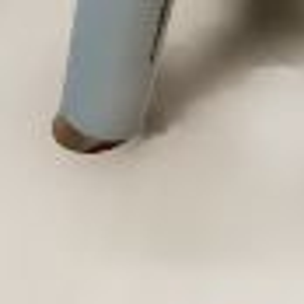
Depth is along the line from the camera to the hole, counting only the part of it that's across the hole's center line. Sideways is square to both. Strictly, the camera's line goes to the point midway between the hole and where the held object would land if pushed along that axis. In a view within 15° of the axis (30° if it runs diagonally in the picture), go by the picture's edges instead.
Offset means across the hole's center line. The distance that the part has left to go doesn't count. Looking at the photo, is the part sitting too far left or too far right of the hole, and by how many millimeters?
Too far right, 1.4 mm

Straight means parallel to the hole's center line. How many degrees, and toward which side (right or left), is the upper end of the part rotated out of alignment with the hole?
25.8° to the right

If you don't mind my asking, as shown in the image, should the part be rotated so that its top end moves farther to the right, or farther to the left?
Its top end should move 25.8° farther to the left.

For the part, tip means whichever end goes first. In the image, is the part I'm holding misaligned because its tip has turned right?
No

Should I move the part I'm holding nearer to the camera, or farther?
I should move it farther.
